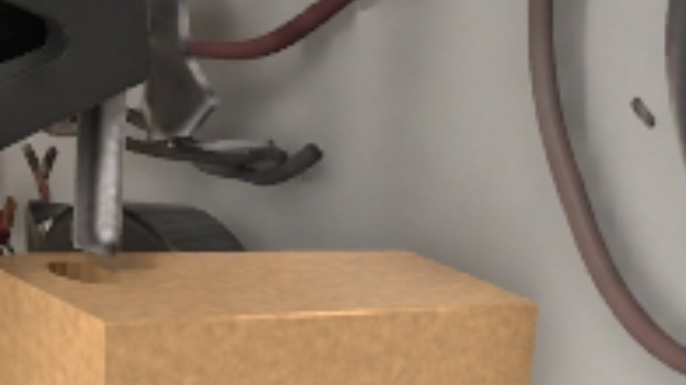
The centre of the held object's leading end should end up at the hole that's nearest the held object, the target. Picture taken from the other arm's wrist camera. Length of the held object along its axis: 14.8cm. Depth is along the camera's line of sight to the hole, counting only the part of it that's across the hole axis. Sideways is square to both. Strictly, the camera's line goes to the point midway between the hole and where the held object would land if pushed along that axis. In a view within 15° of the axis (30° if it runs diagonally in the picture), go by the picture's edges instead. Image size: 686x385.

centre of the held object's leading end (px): (95, 256)
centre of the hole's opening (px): (84, 272)
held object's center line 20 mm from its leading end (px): (100, 143)
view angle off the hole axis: 76°
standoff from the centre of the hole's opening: 2.3 mm
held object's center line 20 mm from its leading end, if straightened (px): (95, 142)
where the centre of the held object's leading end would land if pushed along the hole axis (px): (95, 269)
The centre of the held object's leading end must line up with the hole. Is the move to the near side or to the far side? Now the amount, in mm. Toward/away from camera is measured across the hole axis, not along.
Can't tell exactly from this view: somewhere between 5.0 mm to the near side and 6.0 mm to the far side. A closer look or another angle would help.
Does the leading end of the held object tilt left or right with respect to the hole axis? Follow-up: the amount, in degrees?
left, 2°
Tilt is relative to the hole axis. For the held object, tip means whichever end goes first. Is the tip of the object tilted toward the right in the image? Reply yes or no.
no
